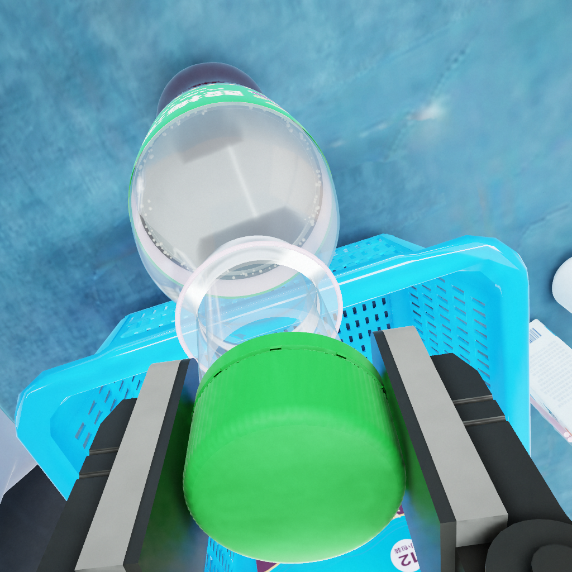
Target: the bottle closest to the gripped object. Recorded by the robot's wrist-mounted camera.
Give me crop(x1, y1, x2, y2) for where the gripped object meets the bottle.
crop(140, 222, 490, 572)
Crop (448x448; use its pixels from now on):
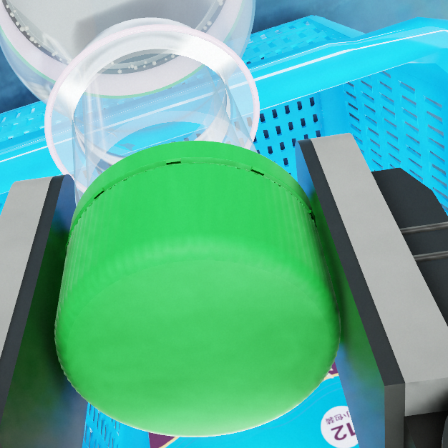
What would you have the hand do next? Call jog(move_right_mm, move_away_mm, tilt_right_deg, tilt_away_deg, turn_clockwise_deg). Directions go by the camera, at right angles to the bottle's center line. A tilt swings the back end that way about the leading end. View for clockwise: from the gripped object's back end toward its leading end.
jog(-1.2, -3.3, 8, 1, 0)
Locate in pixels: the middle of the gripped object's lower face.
(193, 241)
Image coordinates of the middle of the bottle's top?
(171, 191)
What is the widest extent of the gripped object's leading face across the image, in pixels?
246 px
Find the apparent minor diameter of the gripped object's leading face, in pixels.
185 px
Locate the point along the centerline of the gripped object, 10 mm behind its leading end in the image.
(196, 304)
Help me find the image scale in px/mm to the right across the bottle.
7.7
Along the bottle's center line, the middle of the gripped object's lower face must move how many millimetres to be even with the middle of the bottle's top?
6 mm
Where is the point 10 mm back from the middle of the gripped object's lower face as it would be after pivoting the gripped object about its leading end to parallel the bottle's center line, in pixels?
(209, 302)
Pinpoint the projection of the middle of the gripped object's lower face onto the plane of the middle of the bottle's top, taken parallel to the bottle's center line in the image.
(184, 208)
